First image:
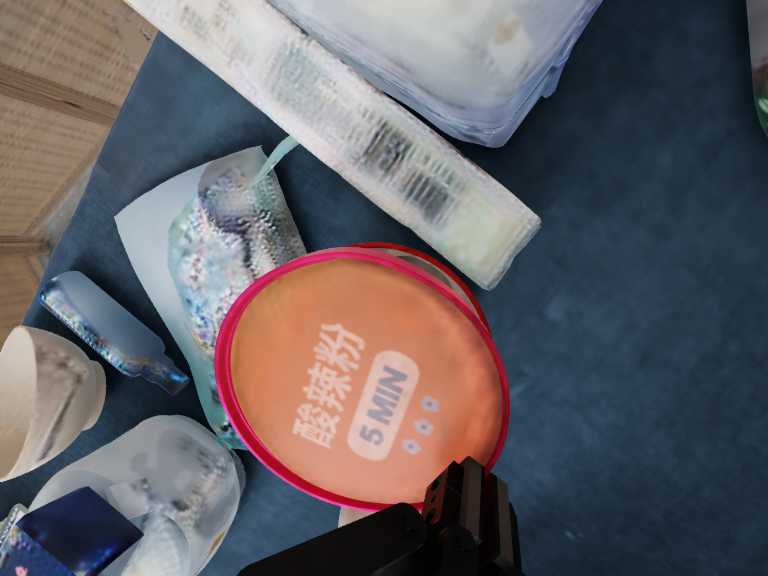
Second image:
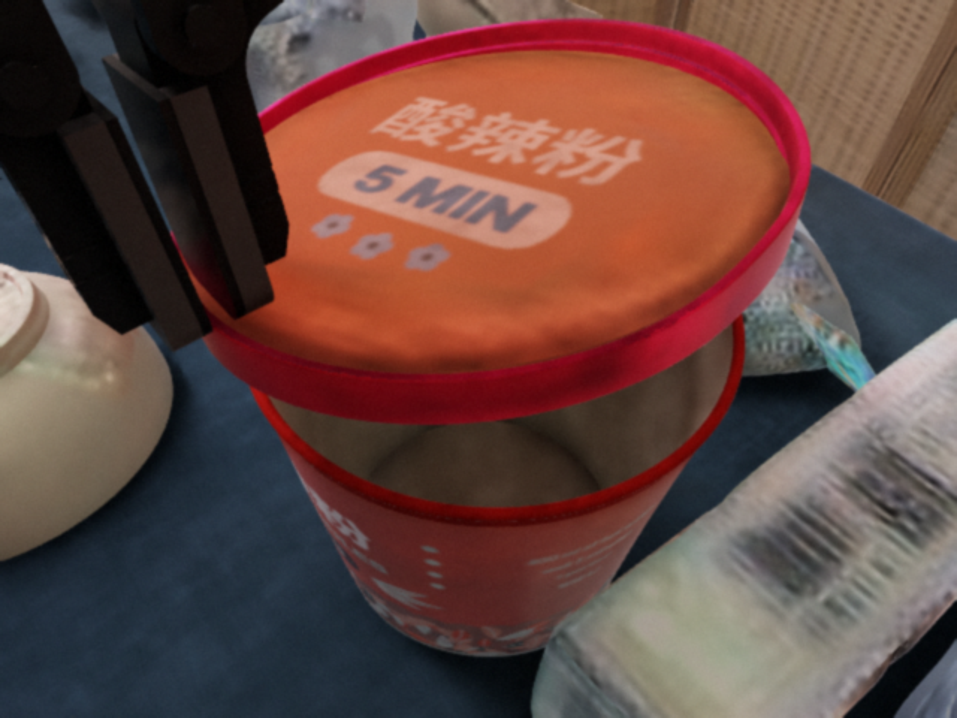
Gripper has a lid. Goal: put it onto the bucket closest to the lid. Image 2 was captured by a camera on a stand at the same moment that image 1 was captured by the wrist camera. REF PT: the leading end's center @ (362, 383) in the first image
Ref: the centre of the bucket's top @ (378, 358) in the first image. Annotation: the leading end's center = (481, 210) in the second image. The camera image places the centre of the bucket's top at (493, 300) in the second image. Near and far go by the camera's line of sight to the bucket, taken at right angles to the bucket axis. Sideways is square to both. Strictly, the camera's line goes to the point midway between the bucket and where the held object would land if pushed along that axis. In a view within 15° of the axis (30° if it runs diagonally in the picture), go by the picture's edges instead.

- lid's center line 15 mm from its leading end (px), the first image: (351, 402)
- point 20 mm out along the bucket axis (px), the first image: (370, 373)
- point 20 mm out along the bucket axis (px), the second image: (495, 231)
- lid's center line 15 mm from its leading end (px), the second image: (473, 143)
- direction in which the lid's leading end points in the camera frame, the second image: [0.12, 0.73, 0.68]
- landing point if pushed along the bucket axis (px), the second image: (480, 287)
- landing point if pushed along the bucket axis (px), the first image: (372, 365)
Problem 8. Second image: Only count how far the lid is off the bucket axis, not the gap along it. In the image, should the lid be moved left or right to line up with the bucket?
Right
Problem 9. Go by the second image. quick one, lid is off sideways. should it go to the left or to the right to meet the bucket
to the right
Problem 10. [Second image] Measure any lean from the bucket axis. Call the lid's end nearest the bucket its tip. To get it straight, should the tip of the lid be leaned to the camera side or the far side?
Lean it 6° to the far side.
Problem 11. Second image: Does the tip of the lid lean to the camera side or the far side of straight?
It leans to the camera side, by 6°.
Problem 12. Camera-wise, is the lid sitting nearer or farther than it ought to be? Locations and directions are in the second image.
farther
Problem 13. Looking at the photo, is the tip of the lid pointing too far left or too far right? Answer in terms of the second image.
It's pointing too far right.
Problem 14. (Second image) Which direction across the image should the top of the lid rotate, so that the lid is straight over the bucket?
Right
